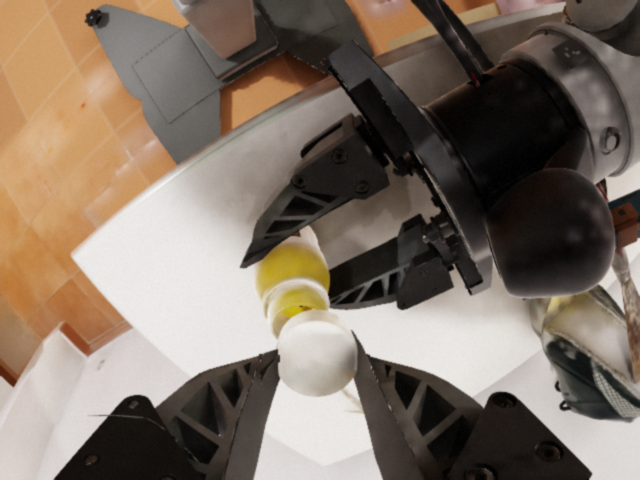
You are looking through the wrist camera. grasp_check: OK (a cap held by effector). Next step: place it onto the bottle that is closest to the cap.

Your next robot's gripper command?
Swing the cap's tail end 4° right and 26° farther from the camera, pivoting on its leading end. Move the cap 4.7 mm left and 0.9 mm closer to the camera. Then slide it straight on.
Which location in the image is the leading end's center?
[316, 345]
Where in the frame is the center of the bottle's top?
[301, 327]
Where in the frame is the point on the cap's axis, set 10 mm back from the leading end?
[316, 355]
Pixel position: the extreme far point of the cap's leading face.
[321, 379]
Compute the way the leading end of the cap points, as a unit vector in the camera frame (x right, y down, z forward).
[-0.03, -0.01, 1.00]
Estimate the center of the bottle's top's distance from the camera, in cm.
13.4 cm
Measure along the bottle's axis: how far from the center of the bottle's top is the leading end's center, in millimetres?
11.8 mm
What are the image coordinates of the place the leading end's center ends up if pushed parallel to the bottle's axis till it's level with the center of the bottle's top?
[311, 327]
